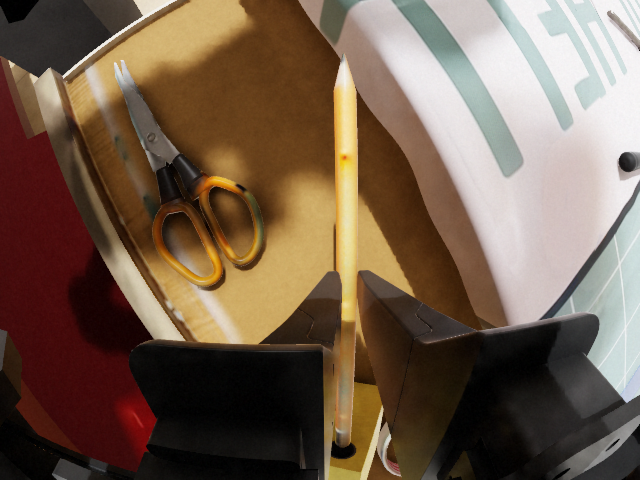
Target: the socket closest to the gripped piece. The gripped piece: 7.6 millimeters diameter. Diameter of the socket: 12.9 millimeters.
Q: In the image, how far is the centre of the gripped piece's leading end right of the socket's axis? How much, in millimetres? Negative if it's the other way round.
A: 0.4
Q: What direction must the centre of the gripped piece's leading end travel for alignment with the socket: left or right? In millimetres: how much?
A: 0.4 mm left
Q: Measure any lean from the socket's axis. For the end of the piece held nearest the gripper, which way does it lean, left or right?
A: left
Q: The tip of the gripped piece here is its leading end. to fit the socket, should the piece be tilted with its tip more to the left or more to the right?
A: left
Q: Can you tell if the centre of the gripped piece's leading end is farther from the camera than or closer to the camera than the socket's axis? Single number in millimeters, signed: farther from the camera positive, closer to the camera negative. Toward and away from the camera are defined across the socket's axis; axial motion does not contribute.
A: 3.5
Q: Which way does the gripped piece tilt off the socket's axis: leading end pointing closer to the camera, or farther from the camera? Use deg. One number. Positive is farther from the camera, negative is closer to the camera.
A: 9
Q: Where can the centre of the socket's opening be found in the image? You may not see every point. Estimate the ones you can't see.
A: [341, 449]
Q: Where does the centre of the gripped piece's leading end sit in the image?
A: [342, 443]
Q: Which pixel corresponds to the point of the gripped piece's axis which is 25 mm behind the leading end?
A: [344, 409]
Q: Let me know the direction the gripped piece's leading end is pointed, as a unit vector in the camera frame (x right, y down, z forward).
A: [0.02, 0.98, 0.22]
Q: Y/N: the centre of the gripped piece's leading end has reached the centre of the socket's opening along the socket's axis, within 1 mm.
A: Yes
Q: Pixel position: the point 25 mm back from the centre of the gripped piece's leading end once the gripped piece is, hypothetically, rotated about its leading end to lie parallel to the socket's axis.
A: [347, 404]
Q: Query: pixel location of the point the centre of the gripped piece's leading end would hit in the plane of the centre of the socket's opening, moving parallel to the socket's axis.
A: [342, 444]
